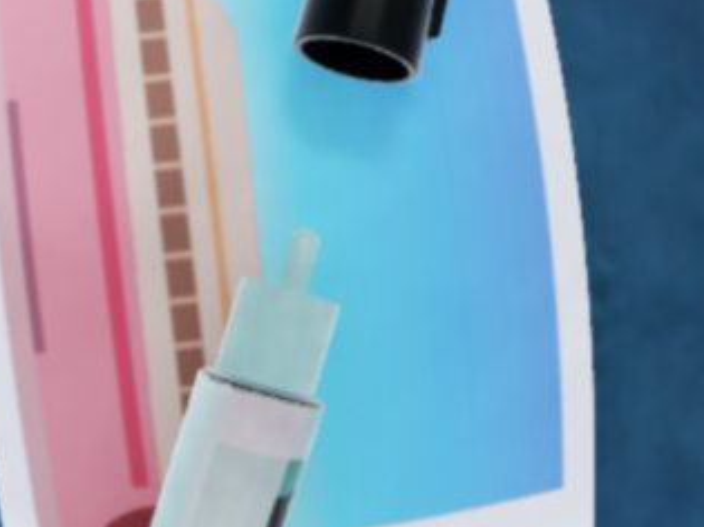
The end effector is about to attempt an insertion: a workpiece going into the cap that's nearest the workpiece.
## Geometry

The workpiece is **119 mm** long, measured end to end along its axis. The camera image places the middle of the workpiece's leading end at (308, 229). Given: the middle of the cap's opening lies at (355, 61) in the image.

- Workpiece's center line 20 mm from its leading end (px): (262, 386)
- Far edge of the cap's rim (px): (351, 76)
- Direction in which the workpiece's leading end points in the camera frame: [0.29, -0.96, 0.06]
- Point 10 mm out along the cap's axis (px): (335, 137)

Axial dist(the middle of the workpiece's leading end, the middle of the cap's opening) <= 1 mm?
No
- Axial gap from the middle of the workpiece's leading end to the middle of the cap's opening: 22 mm
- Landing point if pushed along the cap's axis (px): (351, 64)

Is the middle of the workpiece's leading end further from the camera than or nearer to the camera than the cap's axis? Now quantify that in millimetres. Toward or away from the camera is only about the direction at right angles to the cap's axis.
2 mm further

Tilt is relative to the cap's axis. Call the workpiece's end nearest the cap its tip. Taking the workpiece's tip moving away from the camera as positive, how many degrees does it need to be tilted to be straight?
-2°

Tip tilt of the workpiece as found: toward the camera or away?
As found, the tip is tilted 2° away from the camera.

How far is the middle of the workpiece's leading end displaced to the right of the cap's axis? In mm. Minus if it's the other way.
0
